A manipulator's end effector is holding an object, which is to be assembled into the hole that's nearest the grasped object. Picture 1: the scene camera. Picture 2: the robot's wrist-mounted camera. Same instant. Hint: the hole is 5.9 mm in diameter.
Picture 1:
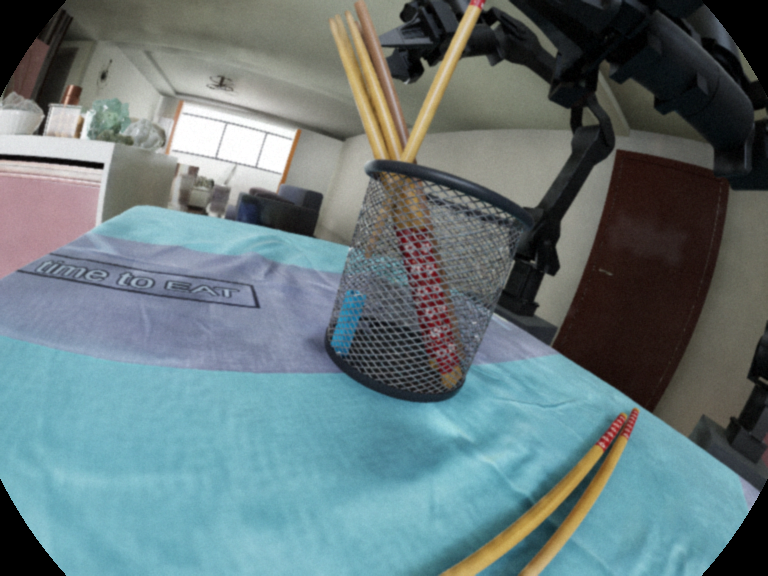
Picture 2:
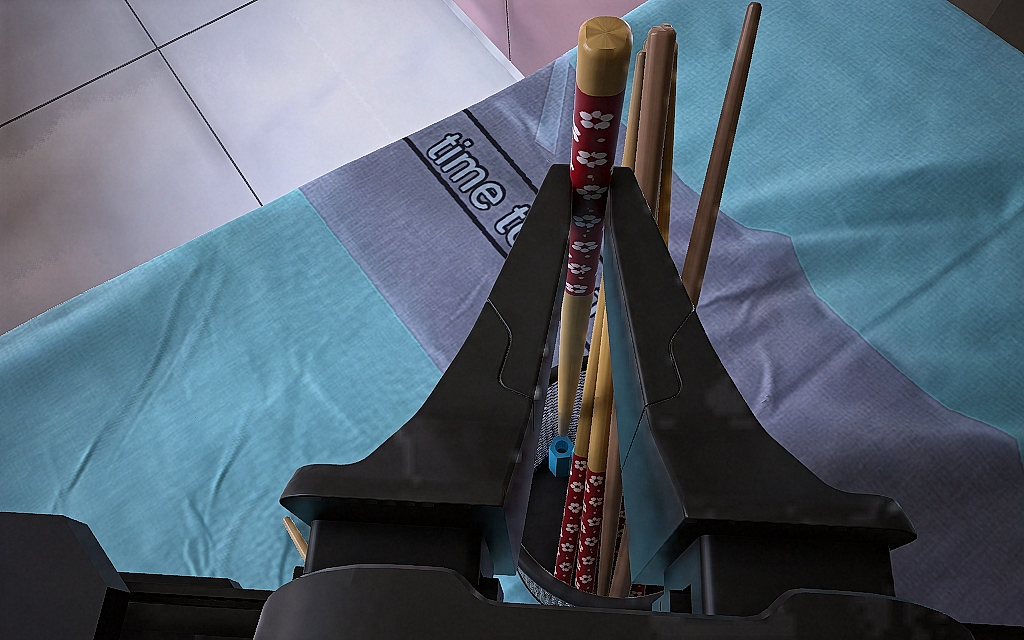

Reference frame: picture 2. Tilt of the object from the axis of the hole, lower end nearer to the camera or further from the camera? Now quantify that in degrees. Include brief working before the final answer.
If it were straight, the object would be seen about 17° from end-on
It's seen about 14° from end-on
Its top leans 17 - 14 = 3° nearer to the camera, so its lower end points further from the camera
Final answer: Further, 3°
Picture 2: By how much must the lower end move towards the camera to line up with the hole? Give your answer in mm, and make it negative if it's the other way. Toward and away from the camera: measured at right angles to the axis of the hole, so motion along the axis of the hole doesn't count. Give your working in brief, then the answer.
Picture 2: lower end at (562, 433), hole at (561, 446)
Picture 1: lower end at (366, 258), hole at (356, 293)
Let g be the gap along the axis, d the offset away from picture 2's camera, and s the offset to the right in picture 2
s ≈ 0.0 mm
In picture 2 it looks 5.6 mm out along the axis: 0.28 g + 0.96 d = 5.6
In picture 1 it looks 17.4 mm out along the axis: 0.96 g + 0.05 d + 0.27 s = 17.4
Solving: g = 18.1 mm, d = 0.6 mm
Final answer: +0.6
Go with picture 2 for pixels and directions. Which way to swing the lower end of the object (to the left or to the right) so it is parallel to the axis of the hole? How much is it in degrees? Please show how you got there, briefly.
Lower end at (562, 433)
50 mm back along its center line: (566, 400)
If it were straight, that would be at (565, 391)
The difference has a component of 1.4 px to the right
At about 2.78 px/mm, that's 1.4 / 2.78 = 0.5 mm
Its top leans asin(0.5 / 50) = 1° that way, so its lower end points to the left
Final answer: Right, 1°
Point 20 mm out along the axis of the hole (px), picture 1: (368, 255)
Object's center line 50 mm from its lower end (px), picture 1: (406, 161)
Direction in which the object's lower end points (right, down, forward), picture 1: [-0.37, 0.90, 0.23]
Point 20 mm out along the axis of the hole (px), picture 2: (562, 433)
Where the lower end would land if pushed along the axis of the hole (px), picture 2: (561, 445)
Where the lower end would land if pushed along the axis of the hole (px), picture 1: (355, 293)
